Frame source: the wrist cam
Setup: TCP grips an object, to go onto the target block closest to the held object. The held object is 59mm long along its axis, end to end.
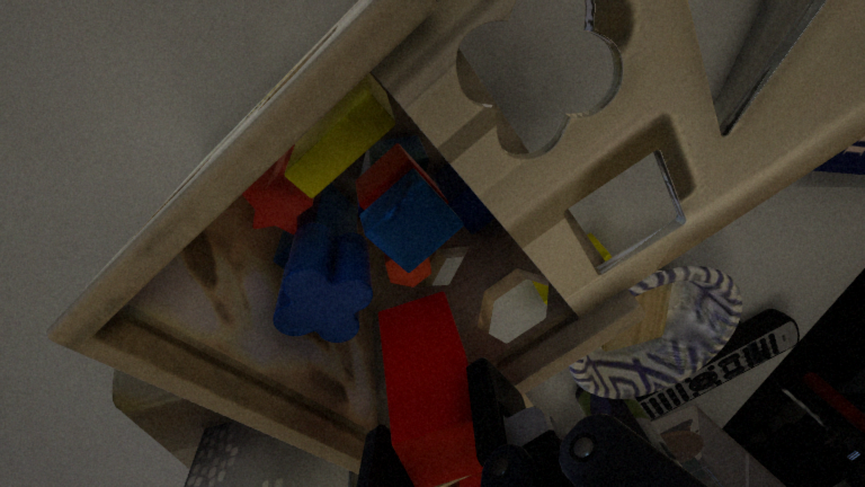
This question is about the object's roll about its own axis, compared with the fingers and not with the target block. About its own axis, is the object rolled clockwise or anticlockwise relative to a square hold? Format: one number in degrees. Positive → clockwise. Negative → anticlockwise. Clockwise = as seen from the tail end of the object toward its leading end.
25
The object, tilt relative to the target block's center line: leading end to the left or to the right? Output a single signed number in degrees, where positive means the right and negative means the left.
-1
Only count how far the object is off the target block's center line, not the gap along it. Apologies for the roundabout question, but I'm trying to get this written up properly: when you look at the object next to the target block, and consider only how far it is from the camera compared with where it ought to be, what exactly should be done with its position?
Move it farther from the camera
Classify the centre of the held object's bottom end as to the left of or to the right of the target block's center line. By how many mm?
0.4 mm left
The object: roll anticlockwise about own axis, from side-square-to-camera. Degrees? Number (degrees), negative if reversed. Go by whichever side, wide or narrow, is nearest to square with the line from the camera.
6
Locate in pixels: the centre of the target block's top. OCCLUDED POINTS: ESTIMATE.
(409, 268)
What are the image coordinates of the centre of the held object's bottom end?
(419, 324)
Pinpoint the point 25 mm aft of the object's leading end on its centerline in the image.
(429, 370)
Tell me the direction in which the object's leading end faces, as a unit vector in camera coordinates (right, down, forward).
[-0.18, -0.52, 0.84]
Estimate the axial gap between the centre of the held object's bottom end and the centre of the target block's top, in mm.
52.0
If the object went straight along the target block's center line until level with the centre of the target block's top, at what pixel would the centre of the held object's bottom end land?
(406, 257)
